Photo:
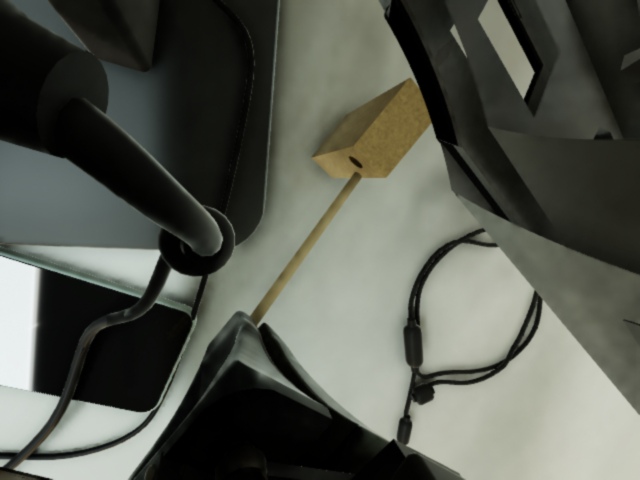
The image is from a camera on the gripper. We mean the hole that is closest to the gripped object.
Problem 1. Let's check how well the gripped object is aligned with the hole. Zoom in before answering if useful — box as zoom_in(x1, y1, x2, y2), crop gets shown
zoom_in(300, 150, 400, 250)
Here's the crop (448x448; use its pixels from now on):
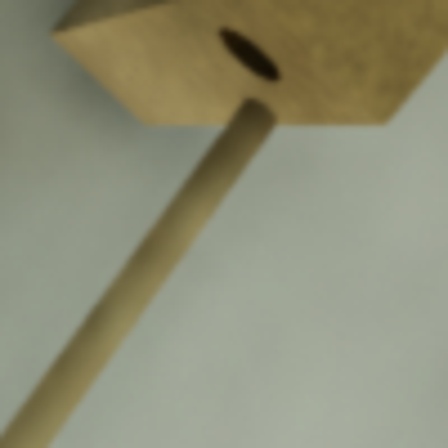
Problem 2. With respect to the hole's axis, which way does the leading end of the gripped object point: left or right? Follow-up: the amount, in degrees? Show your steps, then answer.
Leading end at (260, 112)
30 mm back along its center line: (97, 339)
If it were straight, that would be at (77, 333)
The difference has a component of 17.8 px right
At about 9.78 px/mm, that's 17.8 / 9.78 = 1.8 mm
Its back end leans asin(1.8 / 30) = 3° that way, so its leading end points left
So: 3 degrees left
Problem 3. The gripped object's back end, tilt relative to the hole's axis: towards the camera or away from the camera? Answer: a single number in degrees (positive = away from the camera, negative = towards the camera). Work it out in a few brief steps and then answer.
If it were straight, the gripped object would be seen about 75° from end-on
It's seen about 65° from end-on
Its back end leans 75 - 65 = 10° towards the camera, so its leading end points away from the camera
So: -10
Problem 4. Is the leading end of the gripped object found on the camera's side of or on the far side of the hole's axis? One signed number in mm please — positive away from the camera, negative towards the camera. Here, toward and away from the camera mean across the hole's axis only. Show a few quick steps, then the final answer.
Leading end at (260, 112), hole at (249, 55)
Gap along the axis ≈ 3.1 mm
Pushed straight in, it lands at (279, 89)
Its miss has a component of 6.4 px away from the camera
Scale that way ≈ 2.76 px/mm
Offset = 6.4 / 2.76 = 2.3 mm
So: +2.3
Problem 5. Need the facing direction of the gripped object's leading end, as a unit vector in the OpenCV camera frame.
[0.57, -0.80, 0.19]
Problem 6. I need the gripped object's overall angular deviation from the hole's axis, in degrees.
11
